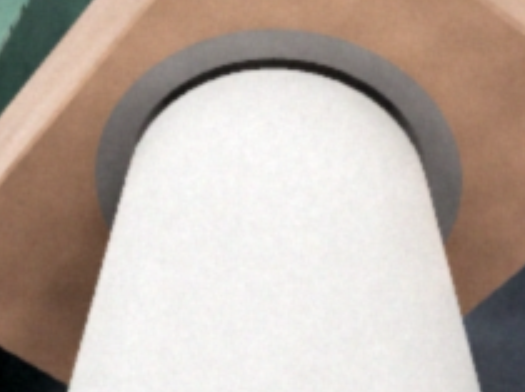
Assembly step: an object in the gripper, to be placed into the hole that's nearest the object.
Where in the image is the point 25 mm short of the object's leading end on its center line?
(274, 321)

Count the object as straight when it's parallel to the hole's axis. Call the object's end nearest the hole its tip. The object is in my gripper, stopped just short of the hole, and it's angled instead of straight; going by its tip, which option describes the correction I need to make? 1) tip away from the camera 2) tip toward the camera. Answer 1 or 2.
2

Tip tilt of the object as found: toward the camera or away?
As found, the tip is tilted 6° away from the camera.

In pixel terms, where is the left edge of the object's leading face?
(126, 197)

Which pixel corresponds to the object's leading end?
(275, 202)

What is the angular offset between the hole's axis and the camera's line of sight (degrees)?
39 degrees

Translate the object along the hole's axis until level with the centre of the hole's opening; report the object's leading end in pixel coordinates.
(275, 190)

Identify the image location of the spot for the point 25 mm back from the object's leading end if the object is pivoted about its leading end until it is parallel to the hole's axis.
(273, 338)
